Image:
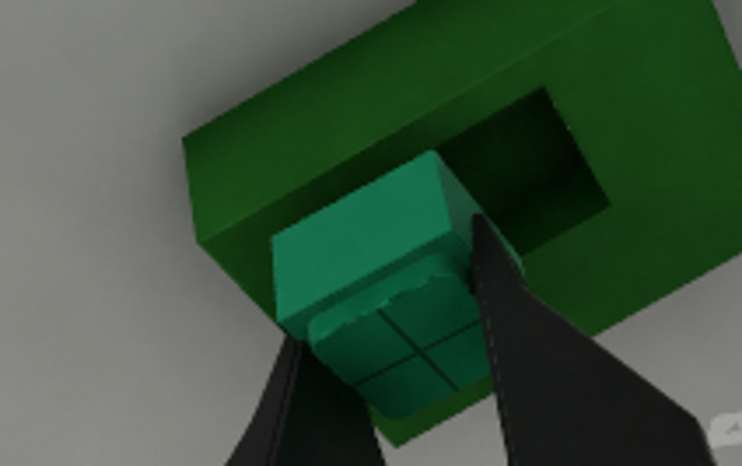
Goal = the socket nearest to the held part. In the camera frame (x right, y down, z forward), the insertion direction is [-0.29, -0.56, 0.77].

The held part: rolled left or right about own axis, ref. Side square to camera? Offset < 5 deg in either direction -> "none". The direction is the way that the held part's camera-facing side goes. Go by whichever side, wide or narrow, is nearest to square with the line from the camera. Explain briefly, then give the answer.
Across its leading end, its midline runs from (322, 287) to (478, 204)
Square to the camera, that would run from (309, 264) to (488, 228)
So it's rolled about 23° left
Final answer: left

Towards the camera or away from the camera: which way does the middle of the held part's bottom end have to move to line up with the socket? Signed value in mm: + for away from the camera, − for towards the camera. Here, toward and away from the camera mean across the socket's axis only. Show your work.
Leading end at (399, 246), socket at (498, 194)
Gap along the axis ≈ 11.1 mm
Pushed straight in, it lands at (386, 207)
Its miss has a component of 30.7 px towards the camera
Scale that way ≈ 4.05 px/mm
Offset = 30.7 / 4.05 = 7.6 mm
Final answer: 7.6

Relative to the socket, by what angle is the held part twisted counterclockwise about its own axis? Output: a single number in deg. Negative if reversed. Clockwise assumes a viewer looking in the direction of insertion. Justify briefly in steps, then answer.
Across its leading end, its midline runs from (322, 287) to (478, 204)
Matched to the socket, that would run from (320, 284) to (480, 207)
So it's rolled about 3° counterclockwise
Final answer: 3

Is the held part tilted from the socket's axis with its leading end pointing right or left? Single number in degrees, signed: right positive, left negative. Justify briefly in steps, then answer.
Leading end at (399, 246)
20 mm back along its center line: (416, 333)
If it were straight, that would be at (427, 326)
The difference has a component of 12.7 px left
At about 6.23 px/mm, that's 12.7 / 6.23 = 2.0 mm
Its tail end leans asin(2.0 / 20) = 6° that way, so its leading end points right
Final answer: 6

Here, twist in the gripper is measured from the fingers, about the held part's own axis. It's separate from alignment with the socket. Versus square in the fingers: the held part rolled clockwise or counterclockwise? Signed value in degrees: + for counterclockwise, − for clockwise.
1
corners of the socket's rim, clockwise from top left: (374, 182), (543, 84), (611, 205), (458, 293)
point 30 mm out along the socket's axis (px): (549, 304)
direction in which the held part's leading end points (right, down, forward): [-0.20, -0.61, 0.76]
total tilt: 6 deg
